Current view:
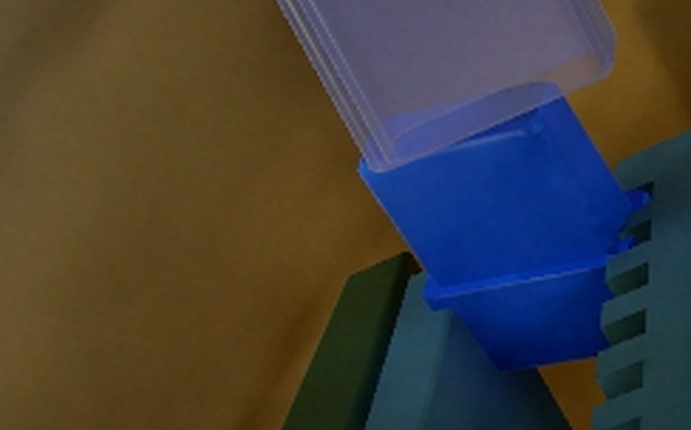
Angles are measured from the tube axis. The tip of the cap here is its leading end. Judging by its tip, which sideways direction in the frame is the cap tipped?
Left

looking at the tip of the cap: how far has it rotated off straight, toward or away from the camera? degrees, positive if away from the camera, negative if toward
-13.0°

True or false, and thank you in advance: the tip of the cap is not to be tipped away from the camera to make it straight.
False

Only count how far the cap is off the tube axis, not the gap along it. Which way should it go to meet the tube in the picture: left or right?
Right

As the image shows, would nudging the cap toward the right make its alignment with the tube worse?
No

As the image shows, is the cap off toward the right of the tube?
No

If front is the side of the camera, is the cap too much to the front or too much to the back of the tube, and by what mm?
Too much to the back, 3.8 mm.

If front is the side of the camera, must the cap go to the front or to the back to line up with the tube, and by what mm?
To the front, 3.8 mm.
